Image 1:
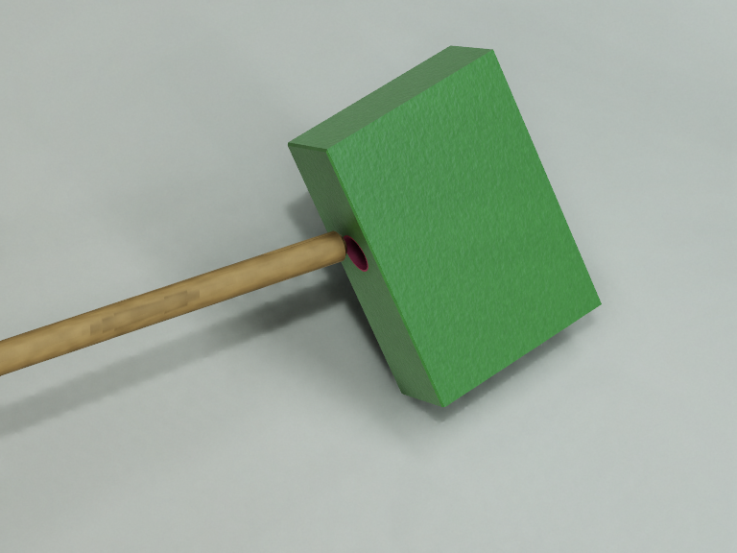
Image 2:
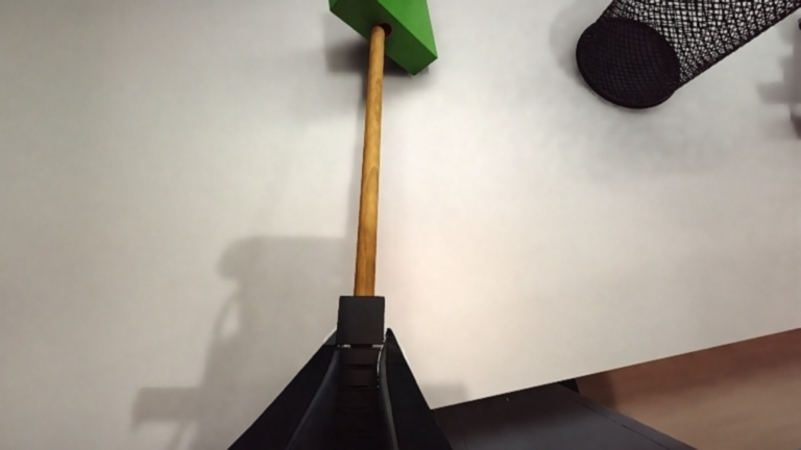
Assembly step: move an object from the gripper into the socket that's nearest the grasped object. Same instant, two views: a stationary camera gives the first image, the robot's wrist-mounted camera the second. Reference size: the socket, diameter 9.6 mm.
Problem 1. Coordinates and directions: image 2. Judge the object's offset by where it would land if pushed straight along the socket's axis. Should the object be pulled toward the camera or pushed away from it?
pushed

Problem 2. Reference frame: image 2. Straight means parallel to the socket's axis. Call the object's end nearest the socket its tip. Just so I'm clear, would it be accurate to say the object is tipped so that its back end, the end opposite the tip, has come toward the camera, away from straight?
Yes

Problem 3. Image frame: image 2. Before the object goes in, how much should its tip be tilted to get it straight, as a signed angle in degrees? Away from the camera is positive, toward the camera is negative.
-11°

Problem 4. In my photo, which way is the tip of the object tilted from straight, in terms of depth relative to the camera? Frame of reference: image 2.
Away from the camera

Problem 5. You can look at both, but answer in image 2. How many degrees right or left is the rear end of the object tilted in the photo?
7° left.

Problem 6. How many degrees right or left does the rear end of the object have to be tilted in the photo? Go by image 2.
7° right.

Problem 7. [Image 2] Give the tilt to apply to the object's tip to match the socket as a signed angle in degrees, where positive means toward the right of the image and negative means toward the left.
-7°

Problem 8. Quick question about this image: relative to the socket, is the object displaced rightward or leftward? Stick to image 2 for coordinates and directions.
It's displaced leftward.

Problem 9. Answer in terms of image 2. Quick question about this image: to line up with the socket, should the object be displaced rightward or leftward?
It should be displaced rightward.

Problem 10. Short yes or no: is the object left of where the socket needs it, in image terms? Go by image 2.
Yes
